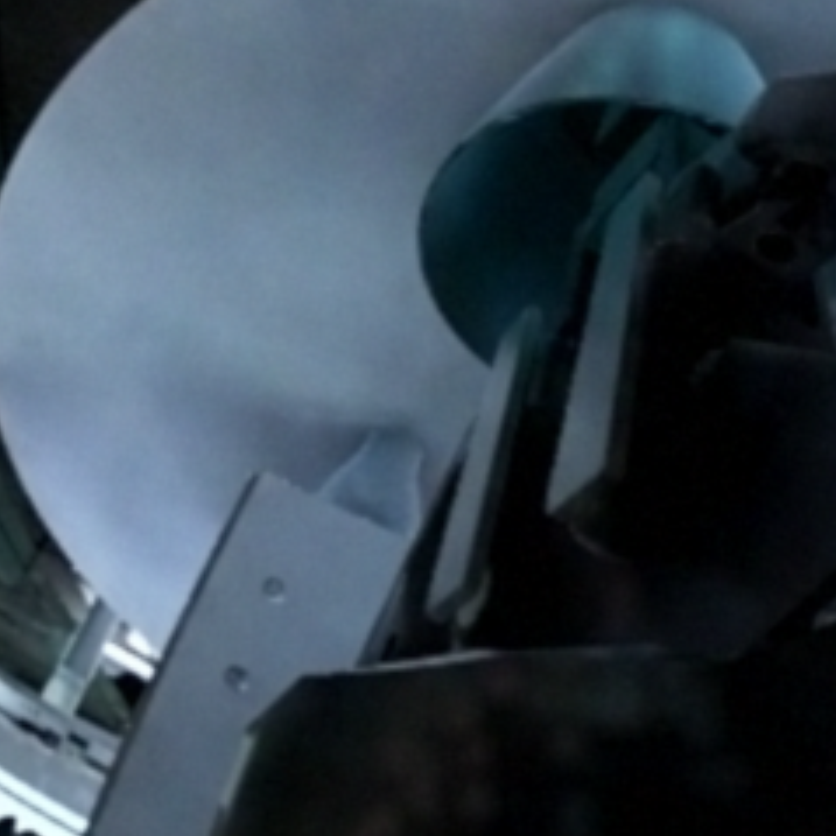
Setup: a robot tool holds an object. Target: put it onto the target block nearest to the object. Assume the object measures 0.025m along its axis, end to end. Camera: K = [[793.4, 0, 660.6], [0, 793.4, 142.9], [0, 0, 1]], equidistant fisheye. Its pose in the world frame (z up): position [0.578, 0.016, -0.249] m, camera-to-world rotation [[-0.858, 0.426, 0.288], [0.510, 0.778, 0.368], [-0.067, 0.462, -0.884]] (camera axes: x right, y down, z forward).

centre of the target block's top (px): (664, 144)
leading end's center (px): (674, 183)
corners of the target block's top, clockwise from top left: (655, 76), (737, 138), (672, 206), (592, 149)
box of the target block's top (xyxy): [592, 76, 737, 206]
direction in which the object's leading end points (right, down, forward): [0.06, -0.37, 0.93]
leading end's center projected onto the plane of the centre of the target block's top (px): (677, 147)
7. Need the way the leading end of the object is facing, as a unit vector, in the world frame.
[0.06, 0.08, -1.00]
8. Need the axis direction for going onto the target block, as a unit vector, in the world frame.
[0.00, 0.00, -1.00]
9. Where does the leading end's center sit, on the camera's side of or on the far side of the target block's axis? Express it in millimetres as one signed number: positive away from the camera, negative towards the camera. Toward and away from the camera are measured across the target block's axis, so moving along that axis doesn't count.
0.5
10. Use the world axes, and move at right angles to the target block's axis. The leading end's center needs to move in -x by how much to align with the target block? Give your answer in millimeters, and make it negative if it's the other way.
-2.4
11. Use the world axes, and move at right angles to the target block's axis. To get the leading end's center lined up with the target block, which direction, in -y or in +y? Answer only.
-y
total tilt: 6°
